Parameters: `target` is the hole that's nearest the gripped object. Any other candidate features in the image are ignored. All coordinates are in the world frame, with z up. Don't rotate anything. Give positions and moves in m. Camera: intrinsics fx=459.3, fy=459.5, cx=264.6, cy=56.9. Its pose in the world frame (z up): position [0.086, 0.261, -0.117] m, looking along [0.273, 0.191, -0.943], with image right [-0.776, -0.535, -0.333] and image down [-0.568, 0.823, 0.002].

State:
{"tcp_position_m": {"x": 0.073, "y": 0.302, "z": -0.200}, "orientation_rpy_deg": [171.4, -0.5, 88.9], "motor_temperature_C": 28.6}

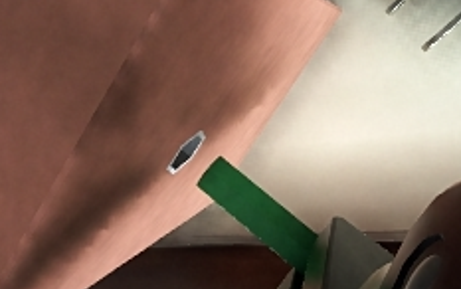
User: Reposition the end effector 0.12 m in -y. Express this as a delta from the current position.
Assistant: {"x": 0.000, "y": -0.120, "z": 0.000}
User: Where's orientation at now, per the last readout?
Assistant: [171.4, -0.5, 88.9]
